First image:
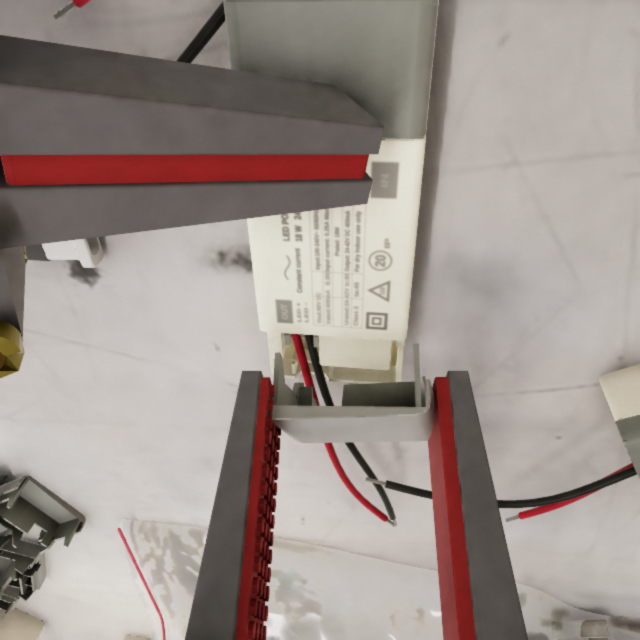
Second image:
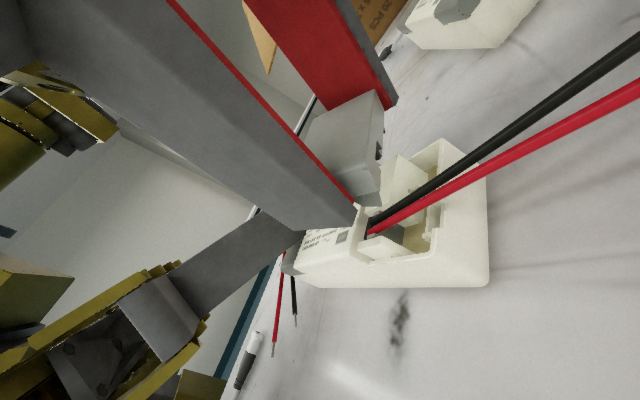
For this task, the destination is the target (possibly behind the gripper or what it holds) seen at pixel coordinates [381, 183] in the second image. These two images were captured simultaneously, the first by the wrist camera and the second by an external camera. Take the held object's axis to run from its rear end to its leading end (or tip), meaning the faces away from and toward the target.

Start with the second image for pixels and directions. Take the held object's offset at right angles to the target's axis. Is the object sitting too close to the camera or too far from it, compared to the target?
Too far

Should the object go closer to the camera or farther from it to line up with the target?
Closer

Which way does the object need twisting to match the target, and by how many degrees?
Clockwise, 11.4°

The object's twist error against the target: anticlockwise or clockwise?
The twist error is anticlockwise.

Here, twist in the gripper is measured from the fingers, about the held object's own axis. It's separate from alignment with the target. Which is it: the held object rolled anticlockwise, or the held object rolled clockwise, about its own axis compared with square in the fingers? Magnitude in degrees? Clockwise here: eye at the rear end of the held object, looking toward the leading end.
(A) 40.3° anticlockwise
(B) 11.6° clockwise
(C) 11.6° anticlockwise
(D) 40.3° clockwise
C

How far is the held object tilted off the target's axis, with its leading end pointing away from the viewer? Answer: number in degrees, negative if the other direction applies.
+18.9

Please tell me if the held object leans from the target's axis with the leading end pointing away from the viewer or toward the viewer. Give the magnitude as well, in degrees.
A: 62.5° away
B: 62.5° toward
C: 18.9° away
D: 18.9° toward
C

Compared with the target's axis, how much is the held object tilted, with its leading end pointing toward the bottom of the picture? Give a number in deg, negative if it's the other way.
+20.0

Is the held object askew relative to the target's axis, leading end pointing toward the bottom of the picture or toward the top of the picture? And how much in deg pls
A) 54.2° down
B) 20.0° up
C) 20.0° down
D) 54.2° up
C
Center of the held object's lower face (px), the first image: [353, 364]
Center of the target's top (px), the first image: [354, 351]
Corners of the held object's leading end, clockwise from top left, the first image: [274, 352], [418, 343], [426, 374], [300, 381]
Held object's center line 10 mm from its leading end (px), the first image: [352, 401]
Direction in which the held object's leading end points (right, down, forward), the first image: [0.04, -0.90, 0.43]
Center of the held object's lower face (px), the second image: [354, 174]
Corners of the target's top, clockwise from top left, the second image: [375, 169], [398, 152], [388, 201], [363, 213]
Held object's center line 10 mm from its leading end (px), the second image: [340, 153]
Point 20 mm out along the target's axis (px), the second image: [332, 153]
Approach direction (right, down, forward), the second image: [0.85, 0.46, 0.25]
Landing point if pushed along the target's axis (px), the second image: [375, 186]
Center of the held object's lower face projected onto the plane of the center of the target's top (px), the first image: [356, 342]

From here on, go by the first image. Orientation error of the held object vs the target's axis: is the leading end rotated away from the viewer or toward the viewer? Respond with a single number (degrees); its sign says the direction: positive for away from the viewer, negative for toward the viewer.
-26.7

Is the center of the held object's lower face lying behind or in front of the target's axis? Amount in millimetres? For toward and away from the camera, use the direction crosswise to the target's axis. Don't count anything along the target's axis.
3.4 mm in front

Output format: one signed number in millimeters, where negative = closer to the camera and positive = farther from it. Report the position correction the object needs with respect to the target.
3.4
